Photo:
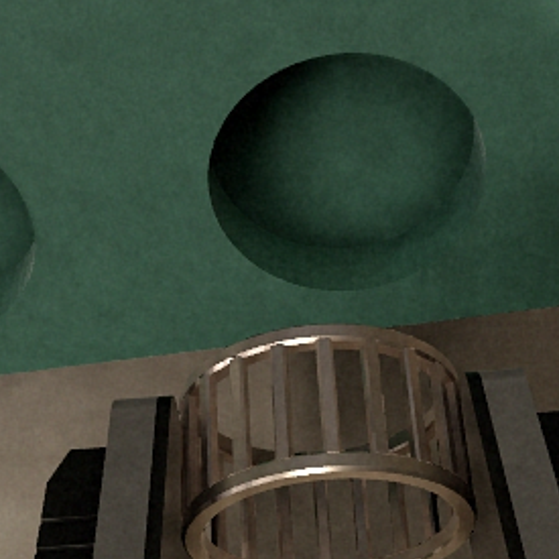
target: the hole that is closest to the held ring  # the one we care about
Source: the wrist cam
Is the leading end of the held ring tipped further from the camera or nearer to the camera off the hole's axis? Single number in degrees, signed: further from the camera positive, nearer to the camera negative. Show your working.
Leading end at [319, 396]
10 mm back along its center line: [325, 471]
If it were straight, that would be at [325, 455]
The difference has a component of 19.9 px further from the camera
At about 6.19 px/mm, that's 19.9 / 6.19 = 3.2 mm
Its rear end leans asin(3.2 / 10) = 19° that way, so its leading end points nearer to the camera
=> -19

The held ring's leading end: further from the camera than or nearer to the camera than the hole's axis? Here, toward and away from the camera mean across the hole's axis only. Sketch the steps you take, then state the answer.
Leading end at [319, 396], hole at [348, 179]
Gap along the axis ≈ 36.0 mm
Pushed straight in, it lands at [304, 226]
Its miss has a component of 41.3 px further from the camera
Scale that way ≈ 6.01 px/mm
Offset = 41.3 / 6.01 = 6.9 mm
=> Further
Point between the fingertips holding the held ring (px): [325, 476]
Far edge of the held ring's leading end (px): [330, 458]
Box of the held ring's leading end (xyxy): [179, 321, 457, 459]
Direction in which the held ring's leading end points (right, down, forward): [-0.08, -0.85, 0.52]
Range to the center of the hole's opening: 18.3 cm
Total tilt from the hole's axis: 19°
